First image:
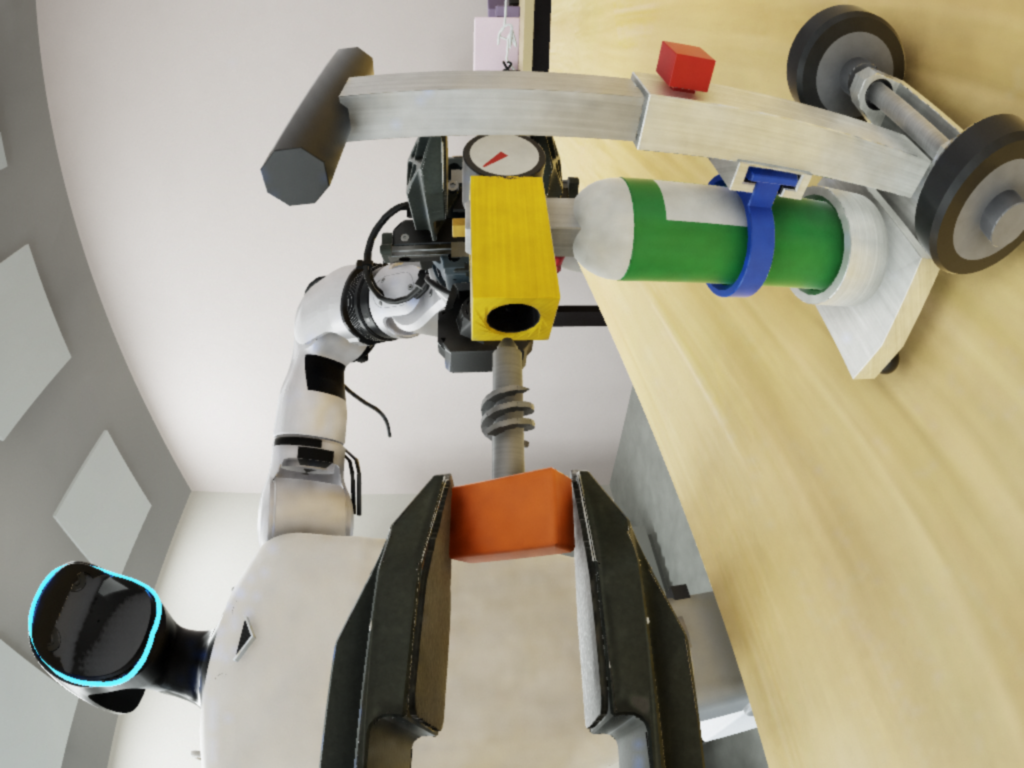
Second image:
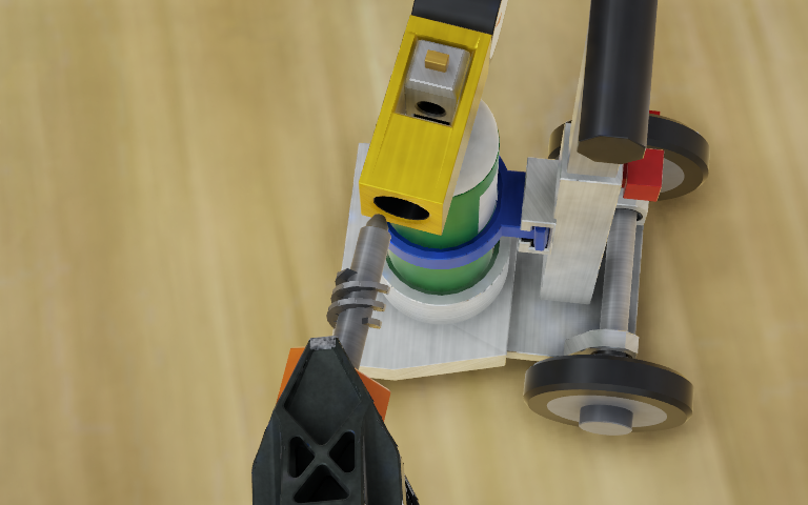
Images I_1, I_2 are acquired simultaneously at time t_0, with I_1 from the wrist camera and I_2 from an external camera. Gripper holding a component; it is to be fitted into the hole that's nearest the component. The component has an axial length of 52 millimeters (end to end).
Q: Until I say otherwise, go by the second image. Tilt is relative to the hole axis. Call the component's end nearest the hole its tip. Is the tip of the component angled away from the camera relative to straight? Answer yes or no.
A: yes
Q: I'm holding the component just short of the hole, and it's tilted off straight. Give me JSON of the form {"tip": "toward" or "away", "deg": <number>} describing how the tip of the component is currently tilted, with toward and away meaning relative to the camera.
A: {"tip": "away", "deg": 4}
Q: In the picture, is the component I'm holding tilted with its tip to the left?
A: Yes
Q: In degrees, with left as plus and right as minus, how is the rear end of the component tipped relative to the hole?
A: -3°
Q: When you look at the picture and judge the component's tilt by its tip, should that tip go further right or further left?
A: The tip should go further right.
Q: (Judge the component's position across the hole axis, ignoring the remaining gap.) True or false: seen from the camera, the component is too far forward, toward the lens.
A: True
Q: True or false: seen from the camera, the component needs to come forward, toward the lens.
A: False
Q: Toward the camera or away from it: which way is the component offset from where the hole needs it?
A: Toward
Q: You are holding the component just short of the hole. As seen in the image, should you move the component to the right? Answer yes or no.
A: Yes
